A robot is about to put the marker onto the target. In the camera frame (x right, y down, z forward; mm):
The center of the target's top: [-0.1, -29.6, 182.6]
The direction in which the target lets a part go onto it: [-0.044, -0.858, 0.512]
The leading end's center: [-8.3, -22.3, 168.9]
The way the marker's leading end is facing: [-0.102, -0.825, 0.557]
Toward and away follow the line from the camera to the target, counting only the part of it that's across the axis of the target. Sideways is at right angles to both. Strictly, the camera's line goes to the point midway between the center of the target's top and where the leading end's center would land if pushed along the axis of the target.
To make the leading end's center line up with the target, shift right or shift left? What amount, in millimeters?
right, 9 mm

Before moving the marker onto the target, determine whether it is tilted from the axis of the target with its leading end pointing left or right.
left

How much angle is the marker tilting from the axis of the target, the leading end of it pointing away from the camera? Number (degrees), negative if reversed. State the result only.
3

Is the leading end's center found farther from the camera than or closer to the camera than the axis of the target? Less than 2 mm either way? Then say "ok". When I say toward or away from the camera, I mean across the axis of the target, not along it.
closer
